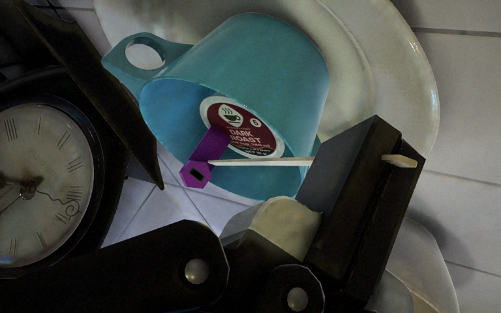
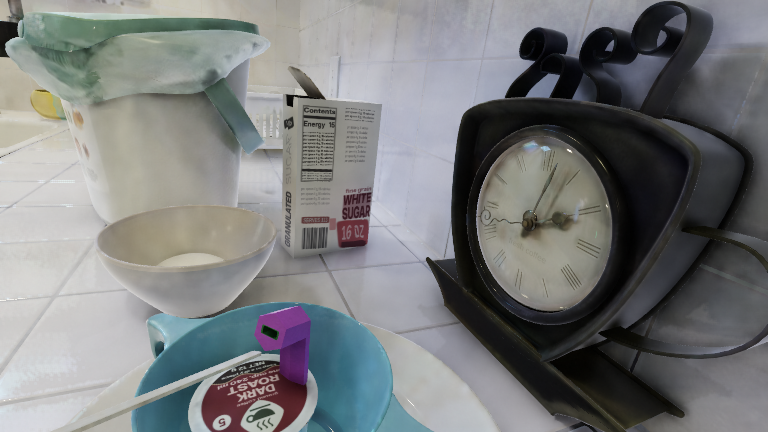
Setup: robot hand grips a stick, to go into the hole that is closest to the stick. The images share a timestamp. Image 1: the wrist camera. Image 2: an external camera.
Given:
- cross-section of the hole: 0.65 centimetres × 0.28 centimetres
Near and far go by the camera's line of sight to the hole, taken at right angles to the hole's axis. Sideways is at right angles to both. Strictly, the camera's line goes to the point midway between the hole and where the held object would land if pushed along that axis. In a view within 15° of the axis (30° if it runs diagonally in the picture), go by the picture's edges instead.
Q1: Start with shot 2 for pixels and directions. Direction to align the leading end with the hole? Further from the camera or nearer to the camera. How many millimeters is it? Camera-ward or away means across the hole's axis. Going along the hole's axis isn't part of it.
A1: nearer, 7.7 mm
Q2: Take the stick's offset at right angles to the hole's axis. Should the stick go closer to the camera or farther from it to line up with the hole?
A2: Closer
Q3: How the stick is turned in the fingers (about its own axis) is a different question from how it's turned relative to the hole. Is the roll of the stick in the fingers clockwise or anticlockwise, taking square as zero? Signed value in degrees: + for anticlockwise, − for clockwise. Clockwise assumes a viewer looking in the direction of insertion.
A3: 16.1
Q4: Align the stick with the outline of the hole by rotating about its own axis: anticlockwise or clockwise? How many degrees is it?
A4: clockwise, 18.8 deg
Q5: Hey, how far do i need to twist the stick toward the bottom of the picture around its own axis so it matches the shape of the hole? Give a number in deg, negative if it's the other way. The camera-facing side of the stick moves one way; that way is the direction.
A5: 18.8
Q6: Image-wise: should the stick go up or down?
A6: Up
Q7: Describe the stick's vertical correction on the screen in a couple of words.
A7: Move it up
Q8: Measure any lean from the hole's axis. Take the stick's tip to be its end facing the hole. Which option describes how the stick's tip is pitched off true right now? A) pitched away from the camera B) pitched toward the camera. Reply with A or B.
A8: B
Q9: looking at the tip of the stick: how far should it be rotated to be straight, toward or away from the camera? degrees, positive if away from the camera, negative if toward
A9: +4.7°
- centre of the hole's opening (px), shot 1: (196, 174)
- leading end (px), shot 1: (212, 162)
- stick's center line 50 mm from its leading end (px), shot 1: (238, 162)
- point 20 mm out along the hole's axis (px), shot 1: (201, 175)
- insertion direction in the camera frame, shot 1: [-0.20, 0.02, 0.98]
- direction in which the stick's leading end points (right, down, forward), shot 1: [-0.28, 0.01, 0.96]
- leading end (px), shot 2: (257, 352)
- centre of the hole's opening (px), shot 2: (269, 332)
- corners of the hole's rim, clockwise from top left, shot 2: (264, 325), (277, 331), (275, 339), (262, 332)
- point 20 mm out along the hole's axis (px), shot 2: (229, 346)
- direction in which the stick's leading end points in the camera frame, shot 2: [0.43, 0.04, 0.90]
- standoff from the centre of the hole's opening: 0.5 mm
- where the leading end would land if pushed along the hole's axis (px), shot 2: (258, 352)
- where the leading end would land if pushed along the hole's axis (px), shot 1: (212, 162)
